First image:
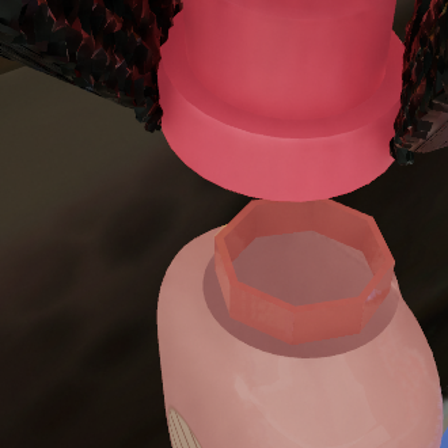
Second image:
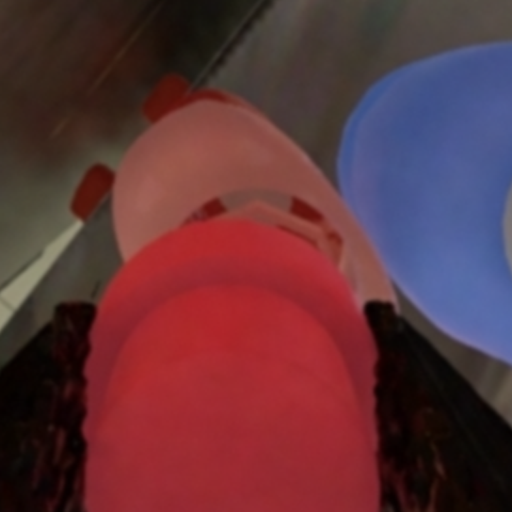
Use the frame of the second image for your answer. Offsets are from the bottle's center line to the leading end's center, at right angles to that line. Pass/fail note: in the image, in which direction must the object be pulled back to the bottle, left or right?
Right

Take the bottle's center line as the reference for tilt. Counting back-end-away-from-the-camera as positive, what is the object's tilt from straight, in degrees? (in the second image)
7 degrees
